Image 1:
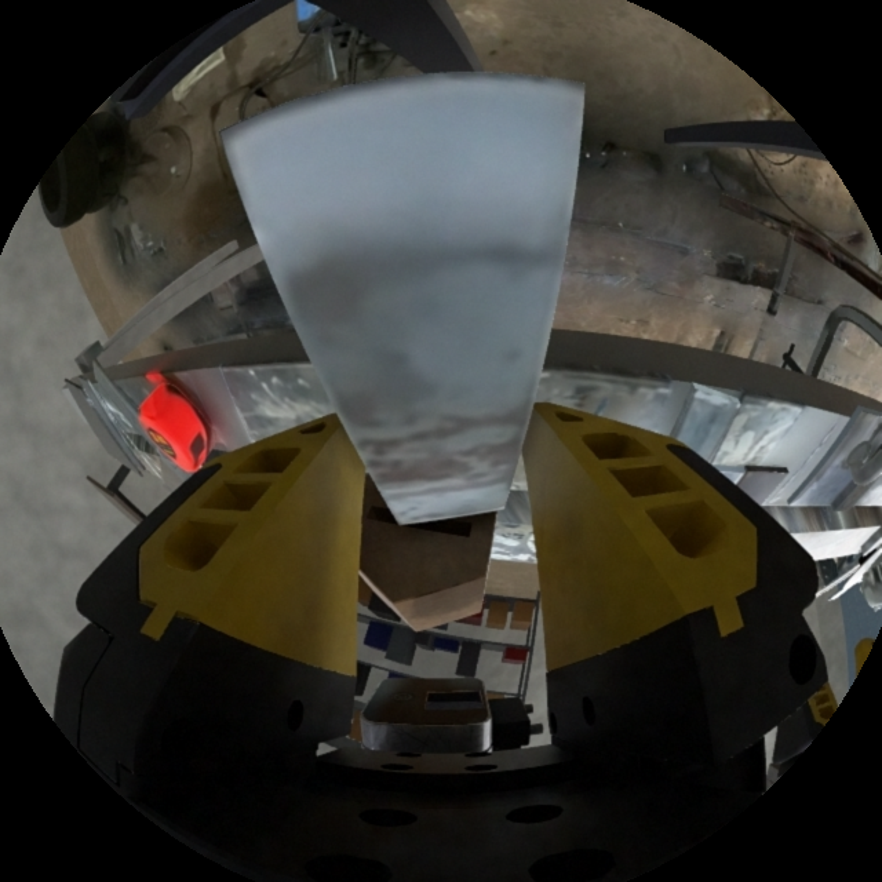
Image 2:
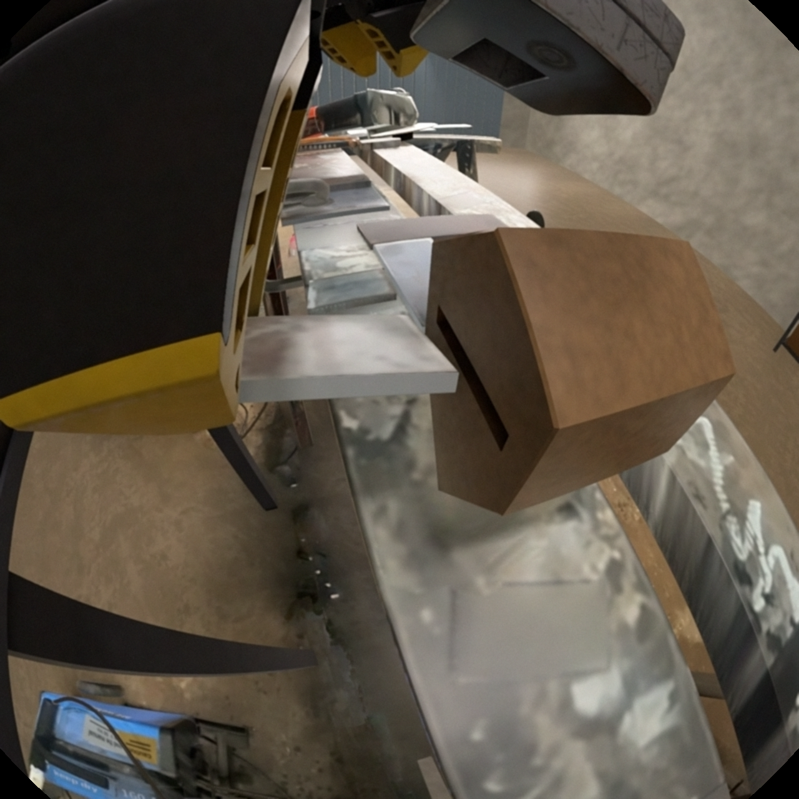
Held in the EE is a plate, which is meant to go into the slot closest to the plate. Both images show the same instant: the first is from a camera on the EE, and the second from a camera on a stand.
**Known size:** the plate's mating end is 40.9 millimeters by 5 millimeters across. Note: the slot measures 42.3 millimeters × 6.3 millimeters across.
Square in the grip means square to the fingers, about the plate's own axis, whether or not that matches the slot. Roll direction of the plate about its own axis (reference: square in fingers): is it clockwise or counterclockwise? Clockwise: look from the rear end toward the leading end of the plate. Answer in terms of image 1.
Counterclockwise

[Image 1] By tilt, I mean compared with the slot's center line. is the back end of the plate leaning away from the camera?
no

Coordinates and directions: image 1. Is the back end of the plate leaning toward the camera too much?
Yes

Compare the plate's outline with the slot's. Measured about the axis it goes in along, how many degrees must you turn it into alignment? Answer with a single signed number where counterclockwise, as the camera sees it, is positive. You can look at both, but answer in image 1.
-20.0 degrees

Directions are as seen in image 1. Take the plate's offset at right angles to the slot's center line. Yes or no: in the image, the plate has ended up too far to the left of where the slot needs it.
No

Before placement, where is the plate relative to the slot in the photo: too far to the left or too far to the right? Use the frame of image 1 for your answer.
It's too far to the right.

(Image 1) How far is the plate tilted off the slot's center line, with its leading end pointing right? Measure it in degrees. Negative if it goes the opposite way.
1.4

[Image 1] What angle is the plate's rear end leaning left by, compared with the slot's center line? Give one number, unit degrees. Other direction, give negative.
1.4
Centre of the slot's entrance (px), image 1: (417, 521)
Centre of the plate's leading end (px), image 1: (451, 512)
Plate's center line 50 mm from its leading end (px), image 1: (442, 440)
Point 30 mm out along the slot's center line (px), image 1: (405, 476)
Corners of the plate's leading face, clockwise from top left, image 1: (398, 513), (501, 498), (504, 509), (399, 525)
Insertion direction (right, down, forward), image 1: [0.07, 0.68, 0.73]
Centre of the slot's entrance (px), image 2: (466, 368)
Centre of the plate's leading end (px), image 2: (429, 346)
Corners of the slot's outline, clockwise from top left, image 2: (438, 303), (509, 435), (501, 452), (436, 322)
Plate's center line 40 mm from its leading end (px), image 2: (267, 350)
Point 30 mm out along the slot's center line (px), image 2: (335, 392)
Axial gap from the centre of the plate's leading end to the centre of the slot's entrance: 5 mm
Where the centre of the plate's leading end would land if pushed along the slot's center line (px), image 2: (446, 344)
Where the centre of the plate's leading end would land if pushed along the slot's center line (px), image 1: (451, 518)

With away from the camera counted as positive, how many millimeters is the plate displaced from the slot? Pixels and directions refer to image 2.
12 mm

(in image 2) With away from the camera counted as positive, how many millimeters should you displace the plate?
-12 mm
